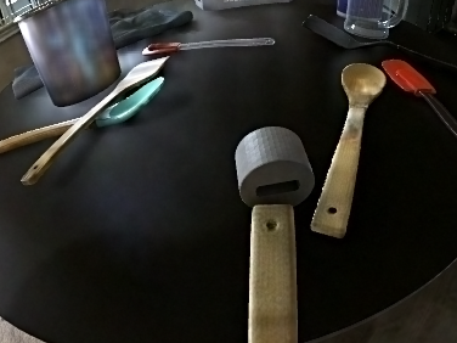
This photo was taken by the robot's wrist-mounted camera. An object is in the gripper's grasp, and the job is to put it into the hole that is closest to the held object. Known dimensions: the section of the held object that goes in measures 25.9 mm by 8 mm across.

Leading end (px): x=272, y=207
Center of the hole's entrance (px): x=277, y=188
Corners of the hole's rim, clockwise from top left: x=254, y=186, x=300, y=179, x=299, y=190, x=256, y=197
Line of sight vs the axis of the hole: 49°
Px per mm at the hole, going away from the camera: 1.1
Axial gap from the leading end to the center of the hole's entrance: 6.6 mm
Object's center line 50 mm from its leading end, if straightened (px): x=288, y=279
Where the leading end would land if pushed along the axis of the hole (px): x=271, y=199
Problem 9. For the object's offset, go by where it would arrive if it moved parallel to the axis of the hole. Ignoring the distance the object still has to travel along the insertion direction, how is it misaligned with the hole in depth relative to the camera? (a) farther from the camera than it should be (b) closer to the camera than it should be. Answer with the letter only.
a
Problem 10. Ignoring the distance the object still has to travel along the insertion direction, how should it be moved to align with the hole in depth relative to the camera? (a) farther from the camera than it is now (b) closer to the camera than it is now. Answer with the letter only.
b
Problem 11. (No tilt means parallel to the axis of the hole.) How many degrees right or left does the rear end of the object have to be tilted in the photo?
10° right.
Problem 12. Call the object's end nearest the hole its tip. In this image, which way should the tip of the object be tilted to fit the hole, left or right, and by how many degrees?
Left, 10 degrees
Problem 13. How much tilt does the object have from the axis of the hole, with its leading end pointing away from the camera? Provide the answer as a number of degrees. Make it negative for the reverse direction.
2
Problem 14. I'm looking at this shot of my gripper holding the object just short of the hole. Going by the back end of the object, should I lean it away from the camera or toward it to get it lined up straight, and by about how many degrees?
Away from the camera, 2°
